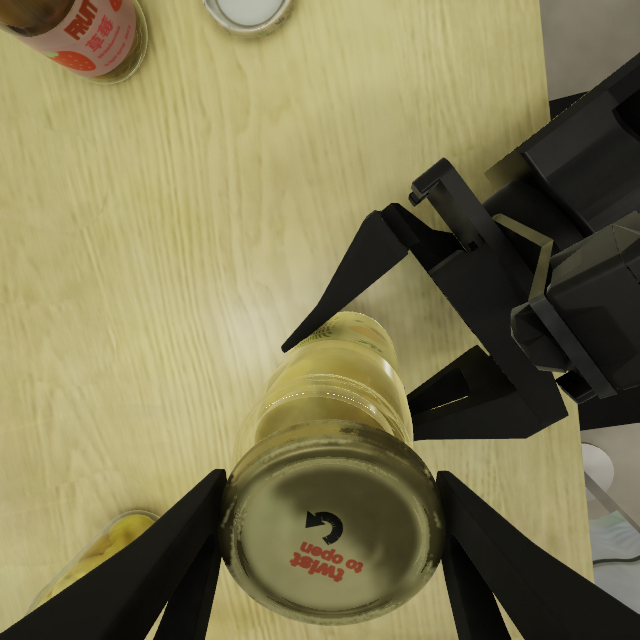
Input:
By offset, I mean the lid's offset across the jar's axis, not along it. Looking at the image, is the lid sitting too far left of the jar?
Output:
No

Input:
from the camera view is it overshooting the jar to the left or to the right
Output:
to the right

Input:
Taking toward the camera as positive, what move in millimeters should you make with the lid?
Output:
5.6 mm

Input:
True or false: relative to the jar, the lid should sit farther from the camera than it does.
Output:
False

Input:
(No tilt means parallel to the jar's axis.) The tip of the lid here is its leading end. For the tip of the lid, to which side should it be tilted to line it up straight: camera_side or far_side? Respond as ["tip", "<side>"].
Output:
["tip", "far_side"]

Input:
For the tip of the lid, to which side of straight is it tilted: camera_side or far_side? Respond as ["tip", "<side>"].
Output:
["tip", "camera_side"]

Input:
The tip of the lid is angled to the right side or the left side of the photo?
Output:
It is angled to the left side.

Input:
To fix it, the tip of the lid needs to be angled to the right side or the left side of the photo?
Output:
It needs to be angled to the right side.

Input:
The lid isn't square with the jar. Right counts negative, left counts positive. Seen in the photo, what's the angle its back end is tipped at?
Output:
-7°
